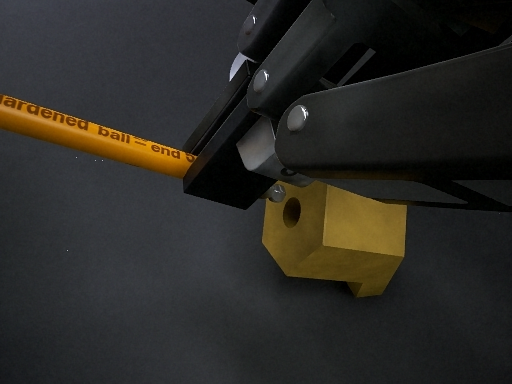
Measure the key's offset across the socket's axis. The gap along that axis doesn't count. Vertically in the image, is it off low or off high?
High
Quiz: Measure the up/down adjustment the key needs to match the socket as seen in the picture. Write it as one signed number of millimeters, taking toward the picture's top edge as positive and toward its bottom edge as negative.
-5.3 mm
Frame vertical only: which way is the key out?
Toward the top
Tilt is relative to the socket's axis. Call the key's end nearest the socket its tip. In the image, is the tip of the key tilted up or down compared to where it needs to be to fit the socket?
down
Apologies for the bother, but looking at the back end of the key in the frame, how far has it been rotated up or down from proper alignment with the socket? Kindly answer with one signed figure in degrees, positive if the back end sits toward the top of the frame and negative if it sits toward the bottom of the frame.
+4.0°
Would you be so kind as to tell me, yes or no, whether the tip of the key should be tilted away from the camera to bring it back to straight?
No
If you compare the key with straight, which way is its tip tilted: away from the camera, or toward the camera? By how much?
Away from the camera, 3.9 degrees
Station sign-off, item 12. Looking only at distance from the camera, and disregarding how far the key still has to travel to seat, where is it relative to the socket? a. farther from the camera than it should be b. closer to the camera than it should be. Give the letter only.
b
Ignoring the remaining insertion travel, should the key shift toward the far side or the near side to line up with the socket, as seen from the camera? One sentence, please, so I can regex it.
It should shift toward the far side.
